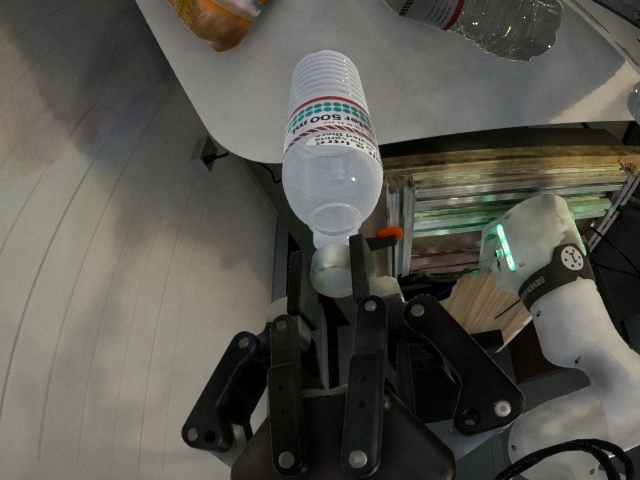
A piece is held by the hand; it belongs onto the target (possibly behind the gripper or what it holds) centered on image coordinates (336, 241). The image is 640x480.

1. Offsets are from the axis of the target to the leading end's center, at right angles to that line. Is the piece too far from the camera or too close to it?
Too far from the camera, by 5.7 mm.
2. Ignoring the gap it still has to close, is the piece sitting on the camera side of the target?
No
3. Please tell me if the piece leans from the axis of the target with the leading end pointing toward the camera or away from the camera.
Away
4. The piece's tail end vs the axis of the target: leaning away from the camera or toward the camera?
Toward
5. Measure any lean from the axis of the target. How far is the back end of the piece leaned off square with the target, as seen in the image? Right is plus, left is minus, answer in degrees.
-4°
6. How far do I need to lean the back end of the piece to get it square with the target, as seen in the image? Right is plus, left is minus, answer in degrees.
4°
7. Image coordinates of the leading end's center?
(337, 262)
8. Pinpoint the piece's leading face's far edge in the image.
(337, 279)
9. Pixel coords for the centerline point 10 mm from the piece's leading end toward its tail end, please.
(336, 276)
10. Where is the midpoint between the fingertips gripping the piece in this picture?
(332, 253)
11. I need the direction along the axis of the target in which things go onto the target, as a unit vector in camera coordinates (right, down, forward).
[-0.02, -0.81, 0.58]
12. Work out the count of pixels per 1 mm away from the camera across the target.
1.1
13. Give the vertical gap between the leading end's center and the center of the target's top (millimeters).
9.3
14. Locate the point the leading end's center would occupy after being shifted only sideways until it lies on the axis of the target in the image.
(336, 256)
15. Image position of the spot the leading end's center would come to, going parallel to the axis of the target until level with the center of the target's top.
(336, 247)
